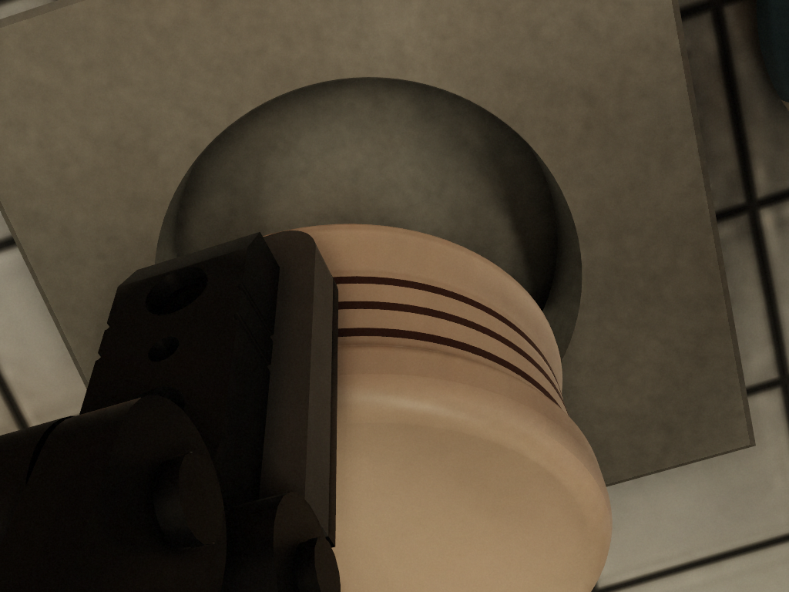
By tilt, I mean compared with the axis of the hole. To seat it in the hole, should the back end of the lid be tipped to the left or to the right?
left
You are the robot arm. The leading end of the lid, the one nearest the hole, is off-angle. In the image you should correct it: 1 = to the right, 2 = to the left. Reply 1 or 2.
1
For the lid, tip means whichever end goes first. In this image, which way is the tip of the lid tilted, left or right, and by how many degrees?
Left, 3 degrees
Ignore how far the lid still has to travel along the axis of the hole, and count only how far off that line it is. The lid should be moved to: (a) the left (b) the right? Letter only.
b
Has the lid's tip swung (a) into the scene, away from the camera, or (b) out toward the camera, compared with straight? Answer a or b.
b
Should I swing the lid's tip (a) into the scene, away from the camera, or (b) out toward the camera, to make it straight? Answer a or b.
a
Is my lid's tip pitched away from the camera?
No.
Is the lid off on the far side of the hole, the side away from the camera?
Yes
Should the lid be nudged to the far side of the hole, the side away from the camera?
No
